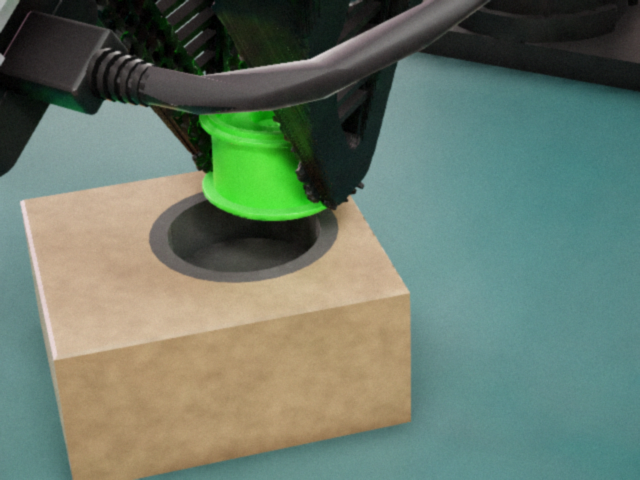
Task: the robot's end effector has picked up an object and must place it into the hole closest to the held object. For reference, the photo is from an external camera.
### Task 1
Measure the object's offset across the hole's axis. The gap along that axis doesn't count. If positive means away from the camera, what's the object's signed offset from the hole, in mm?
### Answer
+7.3 mm

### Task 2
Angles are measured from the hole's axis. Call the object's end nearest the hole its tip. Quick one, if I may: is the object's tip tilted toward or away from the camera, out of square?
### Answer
Toward

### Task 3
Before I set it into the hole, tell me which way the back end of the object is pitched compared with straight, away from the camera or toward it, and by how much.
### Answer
Away from the camera by 3°

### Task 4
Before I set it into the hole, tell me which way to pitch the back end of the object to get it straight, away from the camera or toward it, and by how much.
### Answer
Toward the camera by 3°

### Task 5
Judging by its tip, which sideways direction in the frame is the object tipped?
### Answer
Left

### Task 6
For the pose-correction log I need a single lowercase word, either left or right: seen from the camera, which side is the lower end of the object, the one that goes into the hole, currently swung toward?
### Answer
left

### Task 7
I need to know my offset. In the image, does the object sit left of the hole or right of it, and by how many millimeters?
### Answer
Right of it, 8.0 mm
